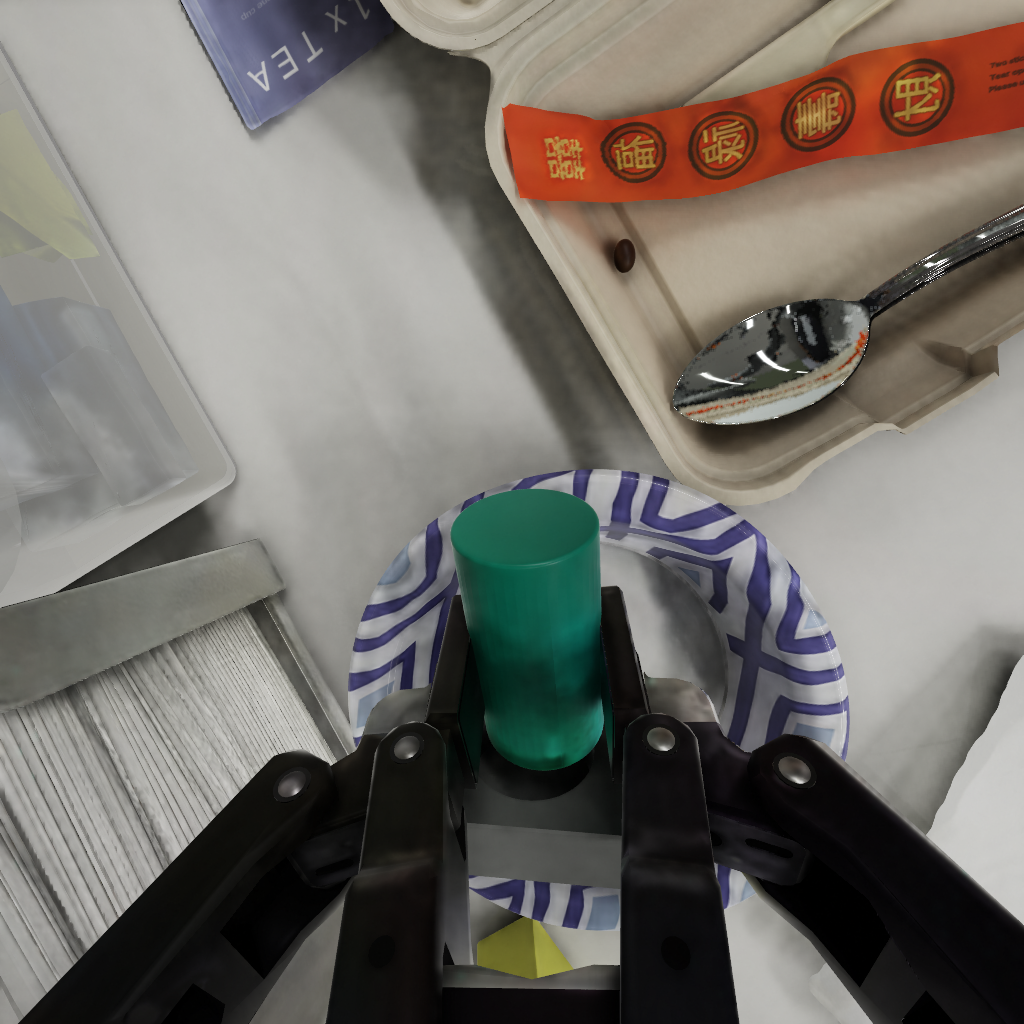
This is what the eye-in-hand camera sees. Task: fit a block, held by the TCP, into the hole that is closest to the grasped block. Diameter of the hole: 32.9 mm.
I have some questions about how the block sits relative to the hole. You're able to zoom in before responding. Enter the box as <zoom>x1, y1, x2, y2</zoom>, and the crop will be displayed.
<zoom>330, 410, 830, 910</zoom>
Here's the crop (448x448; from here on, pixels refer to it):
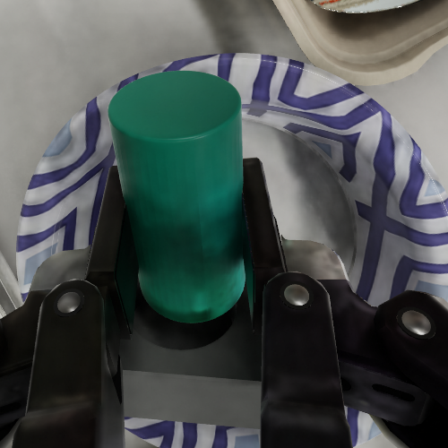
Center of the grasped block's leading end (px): (192, 276)
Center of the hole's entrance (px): (180, 299)
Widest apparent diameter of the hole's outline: 112 px
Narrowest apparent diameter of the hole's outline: 90 px
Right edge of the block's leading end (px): (245, 274)
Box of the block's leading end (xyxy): [139, 236, 245, 324]
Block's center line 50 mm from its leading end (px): (178, 133)
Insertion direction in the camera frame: [0.02, 0.91, 0.41]
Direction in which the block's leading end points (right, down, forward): [0.09, 0.86, 0.50]
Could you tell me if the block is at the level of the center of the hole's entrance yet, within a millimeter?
No
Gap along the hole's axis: 10 mm
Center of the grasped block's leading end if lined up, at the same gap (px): (180, 275)
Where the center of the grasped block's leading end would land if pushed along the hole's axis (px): (191, 300)
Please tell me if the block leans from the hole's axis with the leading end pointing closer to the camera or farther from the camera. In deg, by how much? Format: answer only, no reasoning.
Farther, 6°
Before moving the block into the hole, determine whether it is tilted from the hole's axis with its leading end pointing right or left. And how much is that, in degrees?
Right, 4°
